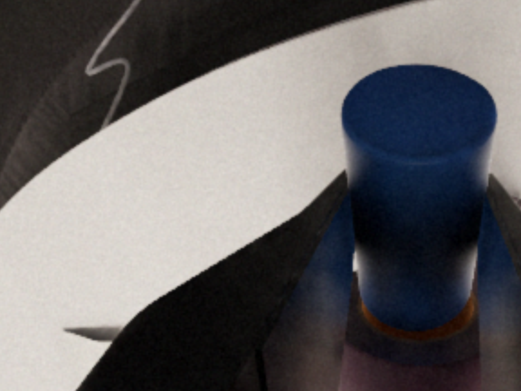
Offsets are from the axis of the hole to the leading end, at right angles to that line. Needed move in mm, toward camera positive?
-2.4 mm
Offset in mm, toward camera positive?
2.4 mm
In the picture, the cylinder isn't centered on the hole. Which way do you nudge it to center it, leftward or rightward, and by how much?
Rightward, 1.0 mm
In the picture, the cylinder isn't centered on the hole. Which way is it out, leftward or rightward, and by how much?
Leftward, 1.0 mm
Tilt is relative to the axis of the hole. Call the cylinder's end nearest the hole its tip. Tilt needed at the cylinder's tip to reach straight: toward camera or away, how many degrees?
Toward, 22°
